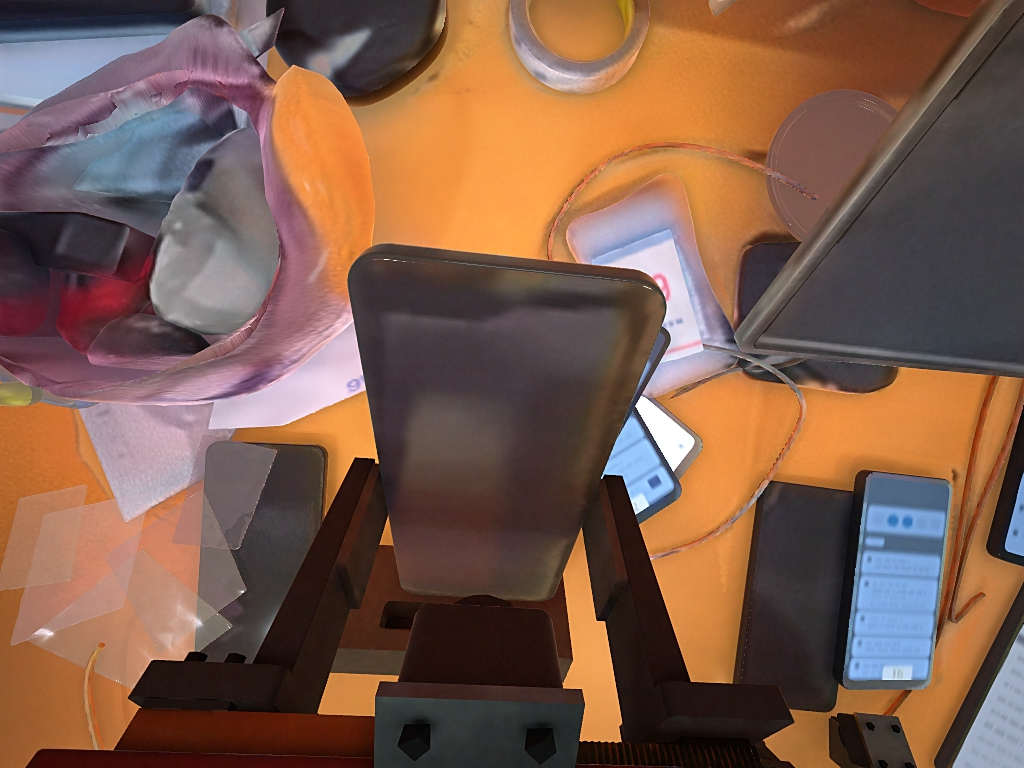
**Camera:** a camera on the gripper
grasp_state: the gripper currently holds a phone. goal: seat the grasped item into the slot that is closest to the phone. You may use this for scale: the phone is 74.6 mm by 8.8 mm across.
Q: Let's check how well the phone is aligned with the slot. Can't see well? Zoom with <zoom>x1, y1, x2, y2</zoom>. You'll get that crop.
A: <zoom>230, 208, 790, 768</zoom>
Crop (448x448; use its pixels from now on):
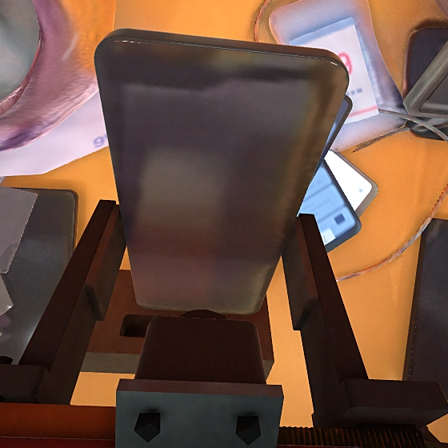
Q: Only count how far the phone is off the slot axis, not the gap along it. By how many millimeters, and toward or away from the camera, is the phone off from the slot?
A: 1.7 mm away from the camera.
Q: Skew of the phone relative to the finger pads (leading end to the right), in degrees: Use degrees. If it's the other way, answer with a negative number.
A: 0
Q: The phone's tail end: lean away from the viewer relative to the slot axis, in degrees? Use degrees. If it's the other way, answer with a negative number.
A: -6
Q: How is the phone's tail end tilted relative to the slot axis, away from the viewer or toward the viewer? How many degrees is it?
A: toward, 6°
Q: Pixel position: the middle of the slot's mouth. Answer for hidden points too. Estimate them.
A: [182, 327]
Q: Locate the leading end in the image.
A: [198, 305]
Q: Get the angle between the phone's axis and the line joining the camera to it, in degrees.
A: 23°
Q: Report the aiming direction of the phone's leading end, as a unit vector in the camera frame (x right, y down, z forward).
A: [-0.10, 0.77, 0.63]
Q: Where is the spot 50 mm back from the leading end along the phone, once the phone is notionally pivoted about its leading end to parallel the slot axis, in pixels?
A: [204, 254]
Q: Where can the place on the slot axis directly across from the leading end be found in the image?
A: [184, 307]
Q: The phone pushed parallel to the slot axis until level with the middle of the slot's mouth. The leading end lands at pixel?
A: [196, 325]
